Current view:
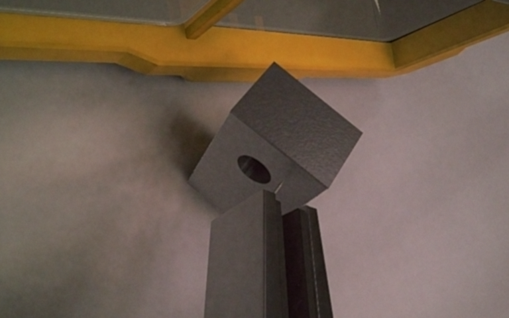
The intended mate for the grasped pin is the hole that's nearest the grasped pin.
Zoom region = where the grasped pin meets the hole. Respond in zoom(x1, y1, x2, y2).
zoom(210, 120, 370, 280)
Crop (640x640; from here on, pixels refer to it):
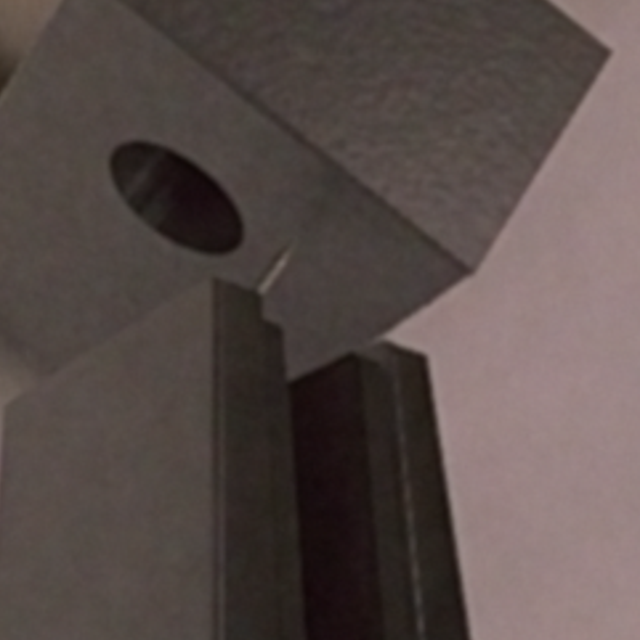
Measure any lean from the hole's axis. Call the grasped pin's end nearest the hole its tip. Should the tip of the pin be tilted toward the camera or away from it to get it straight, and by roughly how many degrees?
Away from the camera, 4°
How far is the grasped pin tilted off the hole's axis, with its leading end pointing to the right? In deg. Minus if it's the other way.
1
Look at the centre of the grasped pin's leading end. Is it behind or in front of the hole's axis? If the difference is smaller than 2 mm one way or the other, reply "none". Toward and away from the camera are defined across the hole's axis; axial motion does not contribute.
in front
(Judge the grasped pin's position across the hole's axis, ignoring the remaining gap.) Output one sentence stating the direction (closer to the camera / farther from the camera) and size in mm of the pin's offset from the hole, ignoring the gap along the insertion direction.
The pin is 6.8 mm closer to the camera.
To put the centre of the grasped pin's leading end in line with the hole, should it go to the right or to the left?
left
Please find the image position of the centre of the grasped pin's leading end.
(296, 238)
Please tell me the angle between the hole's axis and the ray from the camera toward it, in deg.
60°
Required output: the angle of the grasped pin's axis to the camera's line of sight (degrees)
63°
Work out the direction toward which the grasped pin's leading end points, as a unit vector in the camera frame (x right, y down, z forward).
[0.55, -0.70, 0.45]
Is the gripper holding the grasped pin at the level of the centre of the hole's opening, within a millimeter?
yes
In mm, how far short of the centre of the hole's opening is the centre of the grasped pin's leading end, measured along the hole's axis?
0.4 mm
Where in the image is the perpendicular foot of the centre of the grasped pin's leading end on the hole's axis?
(173, 203)
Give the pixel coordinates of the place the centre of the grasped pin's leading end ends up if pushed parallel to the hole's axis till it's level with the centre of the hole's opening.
(299, 234)
